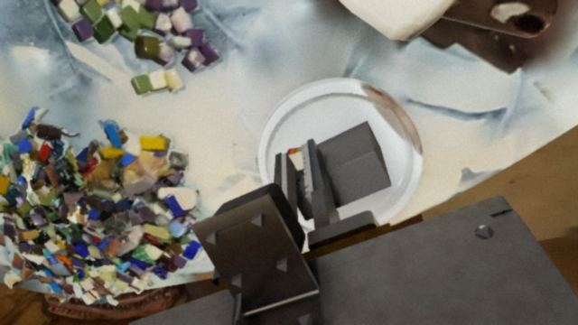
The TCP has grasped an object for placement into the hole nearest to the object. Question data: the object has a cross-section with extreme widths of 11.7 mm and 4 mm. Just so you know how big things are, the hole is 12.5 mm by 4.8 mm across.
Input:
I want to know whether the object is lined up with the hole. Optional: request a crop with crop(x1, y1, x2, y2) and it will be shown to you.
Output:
crop(260, 110, 360, 210)
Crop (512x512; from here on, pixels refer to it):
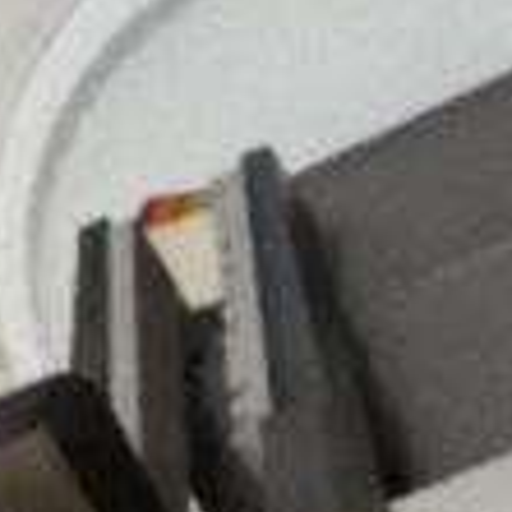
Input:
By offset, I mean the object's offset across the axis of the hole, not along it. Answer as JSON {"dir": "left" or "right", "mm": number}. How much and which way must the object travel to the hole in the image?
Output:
{"dir": "left", "mm": 3}
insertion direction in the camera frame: [0.48, 0.84, 0.25]
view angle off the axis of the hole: 72°
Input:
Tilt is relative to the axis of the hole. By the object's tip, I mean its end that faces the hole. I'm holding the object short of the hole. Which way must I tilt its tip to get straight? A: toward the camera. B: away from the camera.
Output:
A
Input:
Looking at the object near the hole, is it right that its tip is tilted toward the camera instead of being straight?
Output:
No
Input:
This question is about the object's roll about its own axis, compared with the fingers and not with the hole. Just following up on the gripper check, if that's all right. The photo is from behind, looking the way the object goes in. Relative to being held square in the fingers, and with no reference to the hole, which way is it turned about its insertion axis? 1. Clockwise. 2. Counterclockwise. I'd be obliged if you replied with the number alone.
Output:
1
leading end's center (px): (236, 295)
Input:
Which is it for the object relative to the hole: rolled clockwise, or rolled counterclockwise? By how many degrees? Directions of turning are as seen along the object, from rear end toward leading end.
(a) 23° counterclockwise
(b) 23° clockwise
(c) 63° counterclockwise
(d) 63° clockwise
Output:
b
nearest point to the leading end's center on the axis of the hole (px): (216, 313)
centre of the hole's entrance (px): (233, 342)
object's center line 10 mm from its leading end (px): (199, 230)
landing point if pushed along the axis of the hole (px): (252, 323)
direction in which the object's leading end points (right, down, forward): [0.44, 0.73, 0.52]
